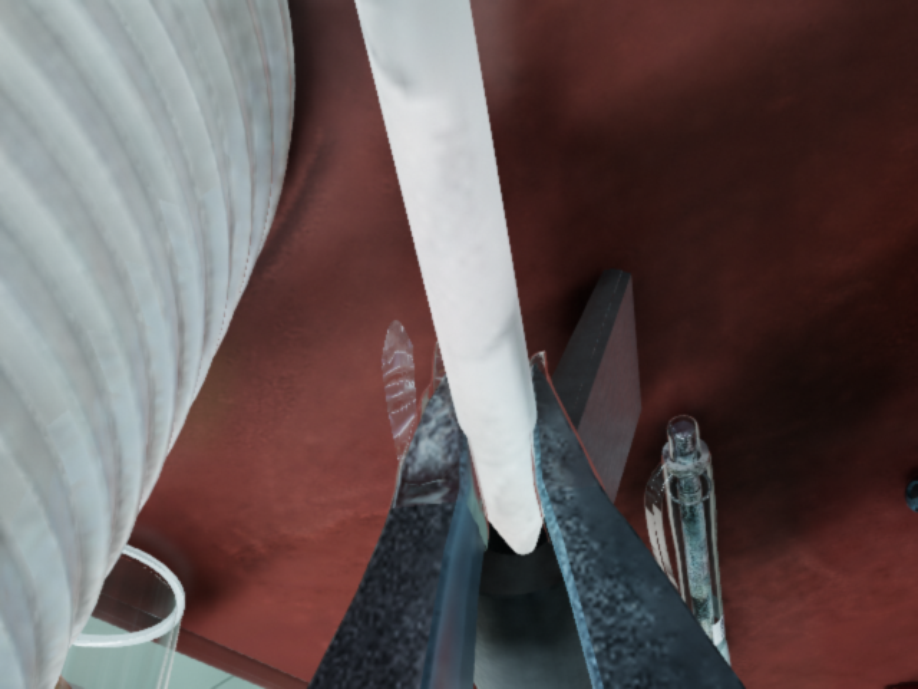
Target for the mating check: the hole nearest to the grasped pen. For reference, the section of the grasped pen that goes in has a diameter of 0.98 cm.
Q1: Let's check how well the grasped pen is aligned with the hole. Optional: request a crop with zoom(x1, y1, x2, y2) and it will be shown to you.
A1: zoom(390, 360, 680, 650)
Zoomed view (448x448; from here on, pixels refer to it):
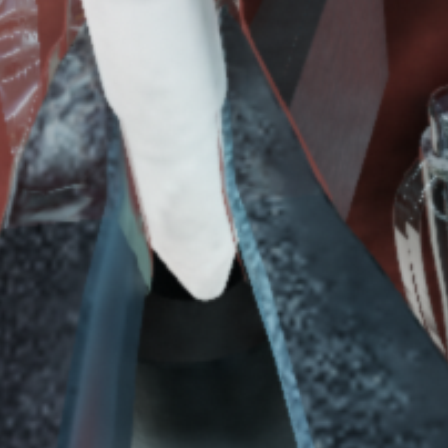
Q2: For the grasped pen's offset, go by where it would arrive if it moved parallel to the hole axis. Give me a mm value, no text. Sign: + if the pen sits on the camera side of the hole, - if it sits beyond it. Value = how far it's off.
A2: 6.5
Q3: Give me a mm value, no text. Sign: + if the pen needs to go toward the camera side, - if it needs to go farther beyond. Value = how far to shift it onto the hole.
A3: -6.5
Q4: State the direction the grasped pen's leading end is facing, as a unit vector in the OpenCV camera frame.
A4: [0.16, 0.70, 0.70]
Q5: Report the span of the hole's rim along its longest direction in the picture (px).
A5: 133
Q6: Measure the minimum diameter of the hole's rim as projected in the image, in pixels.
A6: 108
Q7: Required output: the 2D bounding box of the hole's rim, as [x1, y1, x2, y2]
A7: [126, 191, 259, 300]
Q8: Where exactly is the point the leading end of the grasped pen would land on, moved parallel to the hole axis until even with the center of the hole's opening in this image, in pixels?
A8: (209, 298)
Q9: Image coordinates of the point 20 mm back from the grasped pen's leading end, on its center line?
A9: (178, 147)
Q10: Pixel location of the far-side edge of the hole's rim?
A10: (181, 192)
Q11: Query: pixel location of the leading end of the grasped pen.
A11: (206, 283)
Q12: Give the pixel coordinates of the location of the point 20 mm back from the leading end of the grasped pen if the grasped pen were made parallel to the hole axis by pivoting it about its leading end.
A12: (176, 146)
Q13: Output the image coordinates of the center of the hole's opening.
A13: (192, 244)
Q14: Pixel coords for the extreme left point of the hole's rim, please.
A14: (127, 258)
